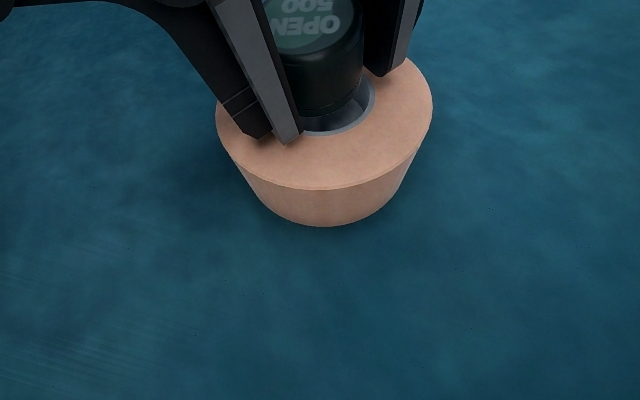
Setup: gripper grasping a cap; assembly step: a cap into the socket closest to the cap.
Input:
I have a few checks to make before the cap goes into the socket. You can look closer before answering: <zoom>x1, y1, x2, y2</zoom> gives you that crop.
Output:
<zoom>230, 0, 440, 210</zoom>
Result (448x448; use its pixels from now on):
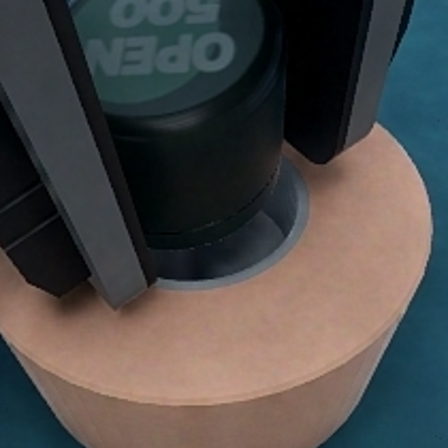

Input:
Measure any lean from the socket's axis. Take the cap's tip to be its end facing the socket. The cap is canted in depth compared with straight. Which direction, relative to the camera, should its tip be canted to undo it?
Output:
Toward the camera

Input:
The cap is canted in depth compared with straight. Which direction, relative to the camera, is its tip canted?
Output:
Away from the camera

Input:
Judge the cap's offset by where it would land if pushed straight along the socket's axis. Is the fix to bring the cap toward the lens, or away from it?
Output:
Toward the lens, 3 mm.

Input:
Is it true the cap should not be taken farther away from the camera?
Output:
Yes

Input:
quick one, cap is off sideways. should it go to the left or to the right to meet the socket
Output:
to the right
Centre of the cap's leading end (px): [179, 168]
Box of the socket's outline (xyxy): [92, 135, 298, 281]
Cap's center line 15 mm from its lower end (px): [162, 69]
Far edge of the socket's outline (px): [188, 136]
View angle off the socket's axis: 50 degrees
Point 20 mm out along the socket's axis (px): [185, 57]
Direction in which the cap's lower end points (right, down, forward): [0.11, 0.31, 0.95]
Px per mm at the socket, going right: 6.6
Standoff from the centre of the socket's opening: 3 mm
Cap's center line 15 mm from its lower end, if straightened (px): [169, 57]
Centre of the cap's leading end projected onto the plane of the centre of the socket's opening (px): [181, 188]
